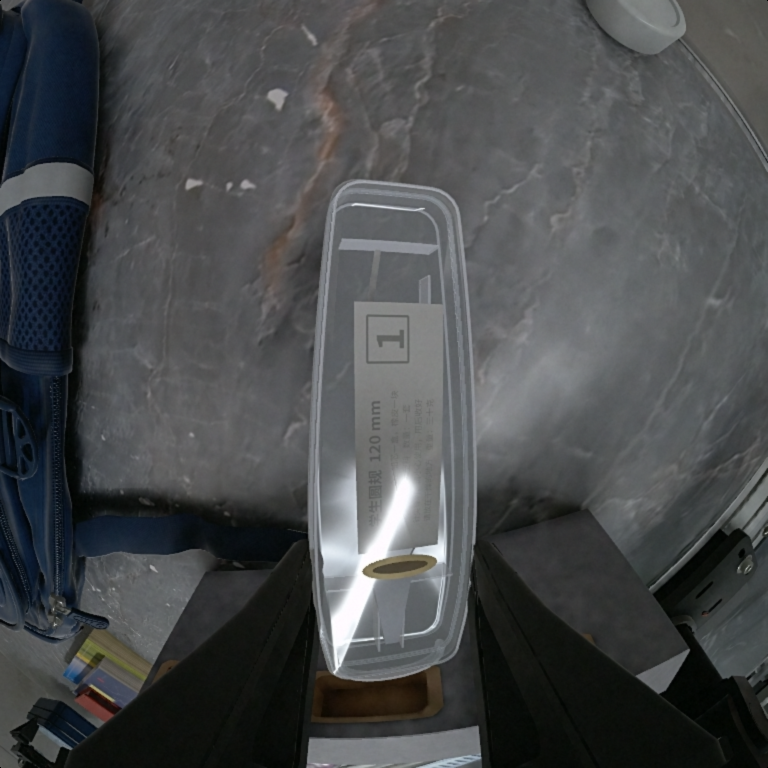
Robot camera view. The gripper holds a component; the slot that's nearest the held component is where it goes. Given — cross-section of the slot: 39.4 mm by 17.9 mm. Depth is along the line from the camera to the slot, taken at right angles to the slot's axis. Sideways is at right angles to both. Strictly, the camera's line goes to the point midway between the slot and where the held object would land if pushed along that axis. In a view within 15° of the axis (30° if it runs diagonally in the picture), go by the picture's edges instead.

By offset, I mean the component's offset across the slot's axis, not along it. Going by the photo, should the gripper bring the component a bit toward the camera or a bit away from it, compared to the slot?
A bit toward the camera, 1.3 mm.

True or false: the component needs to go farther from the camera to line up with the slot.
False

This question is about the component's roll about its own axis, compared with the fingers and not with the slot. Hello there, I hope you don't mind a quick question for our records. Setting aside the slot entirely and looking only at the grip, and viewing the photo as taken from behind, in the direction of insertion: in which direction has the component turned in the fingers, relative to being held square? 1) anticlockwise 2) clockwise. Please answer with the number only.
1

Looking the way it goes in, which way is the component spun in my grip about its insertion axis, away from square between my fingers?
Counterclockwise

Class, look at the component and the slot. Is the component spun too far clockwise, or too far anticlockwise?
anticlockwise

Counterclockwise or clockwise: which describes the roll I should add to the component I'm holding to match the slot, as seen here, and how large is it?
Clockwise, 15°.

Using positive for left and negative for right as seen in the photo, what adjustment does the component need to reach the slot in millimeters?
+9.7 mm

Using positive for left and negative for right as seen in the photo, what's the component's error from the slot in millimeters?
-9.7 mm

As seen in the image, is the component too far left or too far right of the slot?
Too far right

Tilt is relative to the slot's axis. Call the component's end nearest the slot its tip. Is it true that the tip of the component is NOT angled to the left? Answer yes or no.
no

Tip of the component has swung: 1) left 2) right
1

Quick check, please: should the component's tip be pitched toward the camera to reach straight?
No

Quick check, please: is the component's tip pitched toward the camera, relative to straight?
Yes
